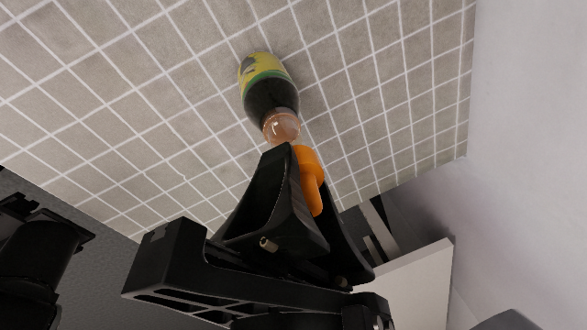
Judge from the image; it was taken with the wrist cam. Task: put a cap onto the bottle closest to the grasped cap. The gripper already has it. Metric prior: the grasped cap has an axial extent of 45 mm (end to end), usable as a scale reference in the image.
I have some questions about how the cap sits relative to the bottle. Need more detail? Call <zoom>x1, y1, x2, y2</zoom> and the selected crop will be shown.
<zoom>200, 100, 370, 270</zoom>
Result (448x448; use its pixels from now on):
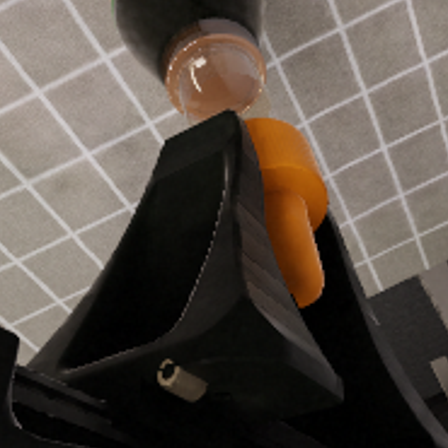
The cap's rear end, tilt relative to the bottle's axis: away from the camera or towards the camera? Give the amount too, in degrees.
0°
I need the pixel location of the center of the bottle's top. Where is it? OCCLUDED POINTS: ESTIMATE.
[218, 85]
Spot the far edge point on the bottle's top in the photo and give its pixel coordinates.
[231, 117]
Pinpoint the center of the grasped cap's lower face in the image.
[251, 167]
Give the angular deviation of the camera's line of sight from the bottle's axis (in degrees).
33°
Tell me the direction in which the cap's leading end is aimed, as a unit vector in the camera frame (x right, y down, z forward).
[-0.24, -0.62, 0.75]
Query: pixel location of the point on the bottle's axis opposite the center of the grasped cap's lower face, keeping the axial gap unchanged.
[252, 172]
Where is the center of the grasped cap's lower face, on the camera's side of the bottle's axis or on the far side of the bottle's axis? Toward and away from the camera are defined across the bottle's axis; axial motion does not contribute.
camera's side
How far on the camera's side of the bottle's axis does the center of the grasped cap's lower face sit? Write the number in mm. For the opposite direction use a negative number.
1.9
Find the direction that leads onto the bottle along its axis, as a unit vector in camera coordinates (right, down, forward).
[-0.23, -0.62, 0.75]
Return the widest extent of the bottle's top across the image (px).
85 px
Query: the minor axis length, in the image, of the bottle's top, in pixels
71 px
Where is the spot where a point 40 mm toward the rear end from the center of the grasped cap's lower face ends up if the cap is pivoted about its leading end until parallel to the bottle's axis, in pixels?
[295, 282]
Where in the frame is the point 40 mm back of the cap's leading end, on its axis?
[297, 282]
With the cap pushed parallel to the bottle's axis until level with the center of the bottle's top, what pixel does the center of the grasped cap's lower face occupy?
[218, 80]
